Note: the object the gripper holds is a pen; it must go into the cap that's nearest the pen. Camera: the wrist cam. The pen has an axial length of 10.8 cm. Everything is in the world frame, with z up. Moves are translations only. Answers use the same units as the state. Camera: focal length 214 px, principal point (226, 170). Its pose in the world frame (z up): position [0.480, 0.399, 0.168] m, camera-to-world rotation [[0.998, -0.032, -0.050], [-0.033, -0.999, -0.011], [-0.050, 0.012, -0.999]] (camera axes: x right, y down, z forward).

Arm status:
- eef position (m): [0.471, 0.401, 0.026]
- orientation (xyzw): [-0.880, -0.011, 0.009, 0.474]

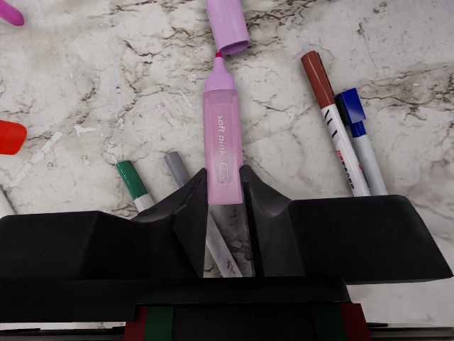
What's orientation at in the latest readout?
[-0.880, -0.011, 0.009, 0.474]
